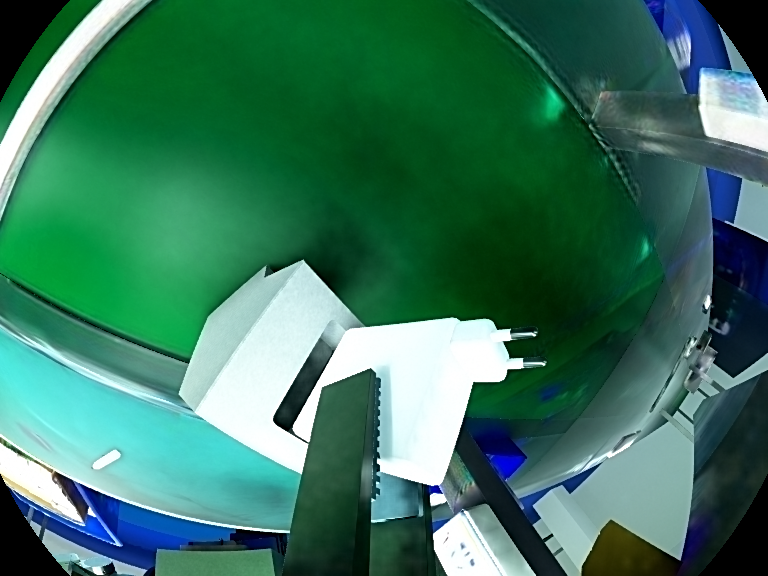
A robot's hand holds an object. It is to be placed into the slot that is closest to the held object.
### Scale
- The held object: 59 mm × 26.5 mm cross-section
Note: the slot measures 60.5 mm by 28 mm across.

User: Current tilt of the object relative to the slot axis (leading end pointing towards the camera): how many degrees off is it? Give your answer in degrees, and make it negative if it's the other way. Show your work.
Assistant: Leading end at (336,389)
50 mm back along its center line: (422,398)
If it were straight, that would be at (420,399)
The difference has a component of 1.8 px away from the camera
At about 1.54 px/mm, that's 1.8 / 1.54 = 1.2 mm
Its back end leans asin(1.2 / 50) = 1° that way, so its leading end points towards the camera
=> 1

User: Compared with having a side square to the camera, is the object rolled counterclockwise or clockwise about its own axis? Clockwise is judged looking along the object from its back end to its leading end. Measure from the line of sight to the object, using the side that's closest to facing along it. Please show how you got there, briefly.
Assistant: Across its leading end, its midline runs from (309,441) to (360,343)
Square to the camera, that would run from (329,446) to (343,333)
So it's rolled about 25° clockwise
=> Clockwise

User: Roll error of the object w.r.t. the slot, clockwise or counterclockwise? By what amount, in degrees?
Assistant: 1° clockwise

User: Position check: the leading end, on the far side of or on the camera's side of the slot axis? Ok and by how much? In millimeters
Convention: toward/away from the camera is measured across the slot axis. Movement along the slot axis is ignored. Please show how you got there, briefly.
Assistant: Leading end at (336,389), slot at (322,382)
Gap along the axis ≈ 4.7 mm
Pushed straight in, it lands at (330,389)
Its miss has a component of 9.0 px away from the camera
Scale that way ≈ 1.63 px/mm
Offset = 9.0 / 1.63 = 5.5 mm
=> 5.5 mm to the far side

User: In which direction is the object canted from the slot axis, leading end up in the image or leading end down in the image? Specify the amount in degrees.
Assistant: 0°

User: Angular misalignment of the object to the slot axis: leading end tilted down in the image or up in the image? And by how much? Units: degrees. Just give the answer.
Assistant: 0°

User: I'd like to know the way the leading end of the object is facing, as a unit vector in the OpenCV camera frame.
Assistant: [-0.75, 0.16, 0.64]

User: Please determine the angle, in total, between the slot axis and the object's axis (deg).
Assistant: 1
